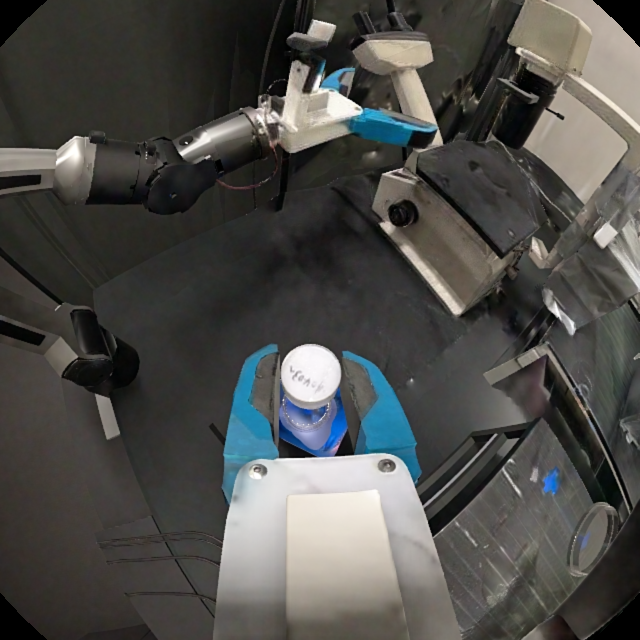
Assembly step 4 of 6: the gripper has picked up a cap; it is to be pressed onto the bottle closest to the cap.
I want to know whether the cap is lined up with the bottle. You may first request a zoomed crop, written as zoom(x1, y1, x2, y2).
zoom(260, 320, 390, 450)
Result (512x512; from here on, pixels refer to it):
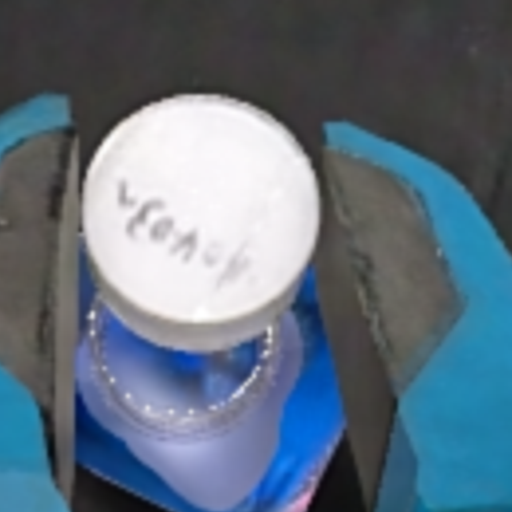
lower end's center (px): (198, 239)
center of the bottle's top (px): (181, 327)
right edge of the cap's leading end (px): (312, 240)
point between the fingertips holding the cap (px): (199, 162)
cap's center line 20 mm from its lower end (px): (200, 212)
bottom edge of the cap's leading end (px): (198, 352)
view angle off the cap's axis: 13 deg
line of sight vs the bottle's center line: 7 deg
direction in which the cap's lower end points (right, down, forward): [-0.04, 0.42, 0.90]
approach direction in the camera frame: [-0.04, 0.40, 0.91]

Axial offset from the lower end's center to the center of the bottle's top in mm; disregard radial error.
Unclear from nearly end-on: roughly 0 to 15 mm. A look from the side would help.
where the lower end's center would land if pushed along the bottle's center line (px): (198, 246)

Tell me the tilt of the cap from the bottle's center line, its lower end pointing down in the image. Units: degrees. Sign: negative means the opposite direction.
1

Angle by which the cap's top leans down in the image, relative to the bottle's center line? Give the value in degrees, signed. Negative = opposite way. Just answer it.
-1

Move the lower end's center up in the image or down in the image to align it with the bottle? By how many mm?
down, 15.3 mm
